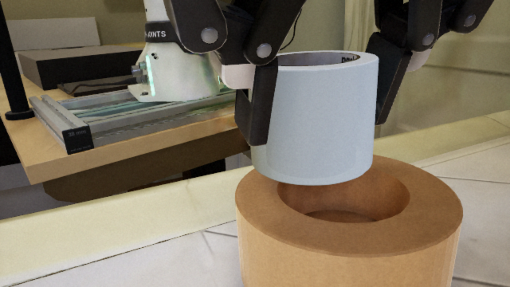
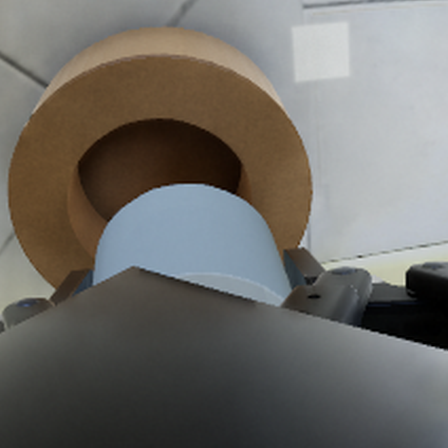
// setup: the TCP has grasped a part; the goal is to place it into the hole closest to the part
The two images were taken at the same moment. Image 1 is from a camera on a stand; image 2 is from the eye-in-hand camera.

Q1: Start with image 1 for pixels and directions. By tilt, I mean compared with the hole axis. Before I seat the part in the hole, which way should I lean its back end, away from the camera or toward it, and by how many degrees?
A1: Away from the camera, by 2 degrees.
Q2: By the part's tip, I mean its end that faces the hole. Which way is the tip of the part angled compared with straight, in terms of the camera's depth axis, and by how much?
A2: Away from the camera, 2°
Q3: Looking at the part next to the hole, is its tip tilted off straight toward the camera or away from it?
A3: Its tip is tilted off away from the camera.
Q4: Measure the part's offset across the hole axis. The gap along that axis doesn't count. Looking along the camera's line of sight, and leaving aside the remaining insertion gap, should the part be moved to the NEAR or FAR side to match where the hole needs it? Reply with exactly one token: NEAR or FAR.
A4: NEAR
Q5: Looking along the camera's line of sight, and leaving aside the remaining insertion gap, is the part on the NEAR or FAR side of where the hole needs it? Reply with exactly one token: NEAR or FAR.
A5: FAR
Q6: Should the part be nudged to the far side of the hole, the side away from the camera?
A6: No
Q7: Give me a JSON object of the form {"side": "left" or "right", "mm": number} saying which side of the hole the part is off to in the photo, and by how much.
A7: {"side": "left", "mm": 14}
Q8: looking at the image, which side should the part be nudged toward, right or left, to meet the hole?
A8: right
